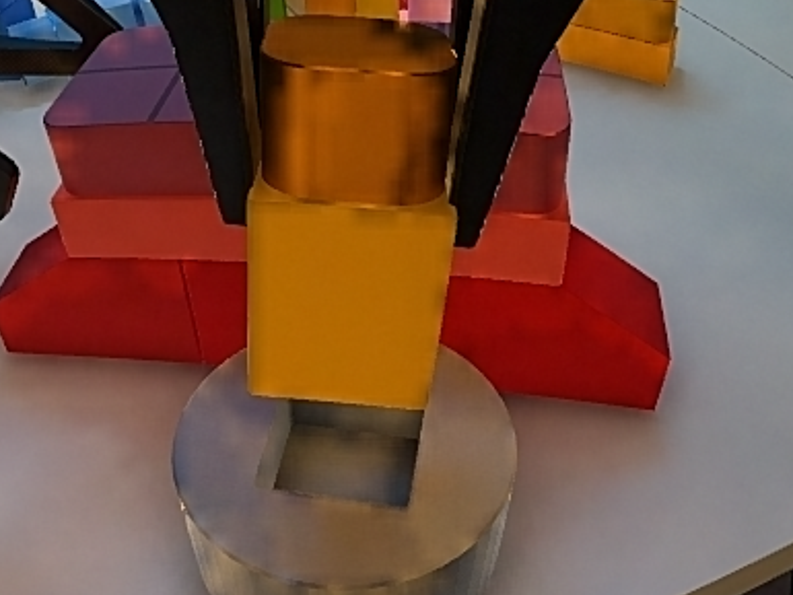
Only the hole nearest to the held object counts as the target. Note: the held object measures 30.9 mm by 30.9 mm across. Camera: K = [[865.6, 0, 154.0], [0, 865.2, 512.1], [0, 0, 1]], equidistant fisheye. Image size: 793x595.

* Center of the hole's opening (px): [343, 437]
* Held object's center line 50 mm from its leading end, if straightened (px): [321, 104]
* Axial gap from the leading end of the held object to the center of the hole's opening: 27.6 mm

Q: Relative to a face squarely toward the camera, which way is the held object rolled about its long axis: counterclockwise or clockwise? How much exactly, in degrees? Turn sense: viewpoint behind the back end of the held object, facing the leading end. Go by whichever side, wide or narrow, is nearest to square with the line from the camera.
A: Counterclockwise, 1°

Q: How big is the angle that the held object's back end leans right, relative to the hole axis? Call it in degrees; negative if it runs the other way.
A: +6

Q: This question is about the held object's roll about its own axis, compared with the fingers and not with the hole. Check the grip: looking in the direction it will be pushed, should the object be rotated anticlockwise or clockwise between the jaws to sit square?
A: It should be rotated clockwise between the jaws.

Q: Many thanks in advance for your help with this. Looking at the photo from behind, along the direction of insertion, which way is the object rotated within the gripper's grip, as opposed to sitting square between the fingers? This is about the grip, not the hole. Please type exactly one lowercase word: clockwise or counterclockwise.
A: counterclockwise

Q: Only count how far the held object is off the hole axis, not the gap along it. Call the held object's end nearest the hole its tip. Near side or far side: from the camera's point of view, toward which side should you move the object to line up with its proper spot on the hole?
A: Far side

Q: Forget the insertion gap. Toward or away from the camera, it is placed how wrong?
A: Too much toward the camera
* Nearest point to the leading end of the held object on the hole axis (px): [338, 340]

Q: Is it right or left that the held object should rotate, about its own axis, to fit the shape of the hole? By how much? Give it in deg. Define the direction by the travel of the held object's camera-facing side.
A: Left, 8°

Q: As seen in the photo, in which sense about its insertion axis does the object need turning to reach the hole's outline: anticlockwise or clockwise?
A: clockwise

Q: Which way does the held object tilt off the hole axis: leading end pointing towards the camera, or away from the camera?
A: Towards

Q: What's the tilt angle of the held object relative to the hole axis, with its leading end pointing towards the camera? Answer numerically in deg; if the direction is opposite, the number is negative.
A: +6
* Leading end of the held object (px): [340, 348]
